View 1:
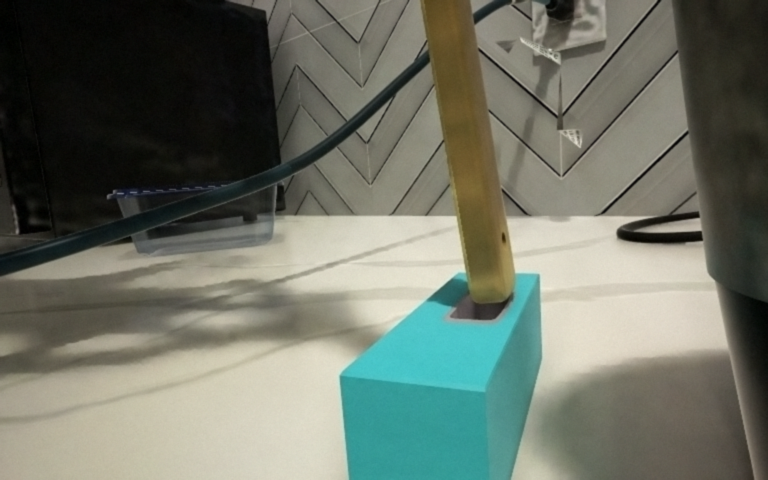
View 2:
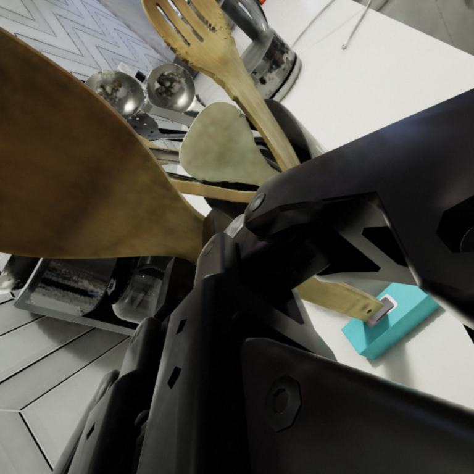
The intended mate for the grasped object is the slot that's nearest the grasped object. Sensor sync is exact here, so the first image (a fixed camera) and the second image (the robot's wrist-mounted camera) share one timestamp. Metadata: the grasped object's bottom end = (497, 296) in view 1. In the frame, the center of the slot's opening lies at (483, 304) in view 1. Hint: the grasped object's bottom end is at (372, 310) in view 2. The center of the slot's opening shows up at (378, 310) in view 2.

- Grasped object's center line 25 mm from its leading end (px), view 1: (482, 201)
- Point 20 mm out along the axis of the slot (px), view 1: (479, 227)
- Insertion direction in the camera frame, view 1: [0.08, 0.99, 0.14]
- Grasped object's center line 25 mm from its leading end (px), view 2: (360, 305)
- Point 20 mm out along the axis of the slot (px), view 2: (367, 304)
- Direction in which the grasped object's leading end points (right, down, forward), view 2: [0.71, 0.34, 0.62]
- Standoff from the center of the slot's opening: 1 mm
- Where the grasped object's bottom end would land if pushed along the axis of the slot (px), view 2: (373, 310)
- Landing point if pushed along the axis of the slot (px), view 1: (497, 300)
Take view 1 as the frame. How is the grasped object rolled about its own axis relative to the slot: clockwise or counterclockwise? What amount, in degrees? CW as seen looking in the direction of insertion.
0°
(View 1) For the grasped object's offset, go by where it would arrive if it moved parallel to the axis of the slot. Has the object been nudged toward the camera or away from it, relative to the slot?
Away from it
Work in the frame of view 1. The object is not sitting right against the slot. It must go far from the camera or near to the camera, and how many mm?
Near to the camera, by 3 mm.
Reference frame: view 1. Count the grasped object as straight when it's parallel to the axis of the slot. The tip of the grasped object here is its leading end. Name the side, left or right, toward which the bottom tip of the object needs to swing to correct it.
left
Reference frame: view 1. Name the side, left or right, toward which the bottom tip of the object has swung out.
right
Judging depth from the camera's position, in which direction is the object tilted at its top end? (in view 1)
Away from the camera's position
